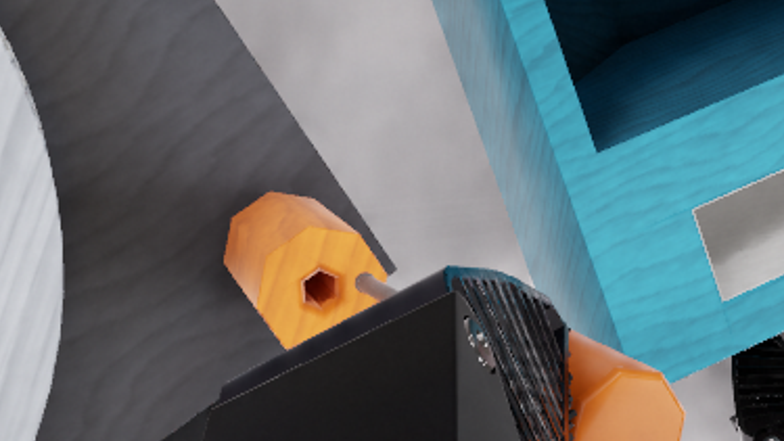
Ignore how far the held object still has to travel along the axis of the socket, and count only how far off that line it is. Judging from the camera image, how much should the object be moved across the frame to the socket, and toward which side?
4.4 mm toward the left

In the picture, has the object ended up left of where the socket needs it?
No

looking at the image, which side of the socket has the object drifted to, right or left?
right

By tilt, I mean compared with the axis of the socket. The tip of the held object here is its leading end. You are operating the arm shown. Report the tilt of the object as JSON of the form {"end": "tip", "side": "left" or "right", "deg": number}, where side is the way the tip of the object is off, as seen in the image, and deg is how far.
{"end": "tip", "side": "left", "deg": 5}

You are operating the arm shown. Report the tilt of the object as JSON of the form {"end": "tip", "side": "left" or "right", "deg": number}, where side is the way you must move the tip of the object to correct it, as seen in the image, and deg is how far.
{"end": "tip", "side": "right", "deg": 5}

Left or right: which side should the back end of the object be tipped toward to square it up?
Left

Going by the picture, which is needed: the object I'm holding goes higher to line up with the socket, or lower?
lower

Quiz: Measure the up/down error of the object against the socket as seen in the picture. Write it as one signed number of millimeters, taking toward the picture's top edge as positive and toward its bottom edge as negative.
+3.9 mm

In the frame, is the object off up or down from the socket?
up
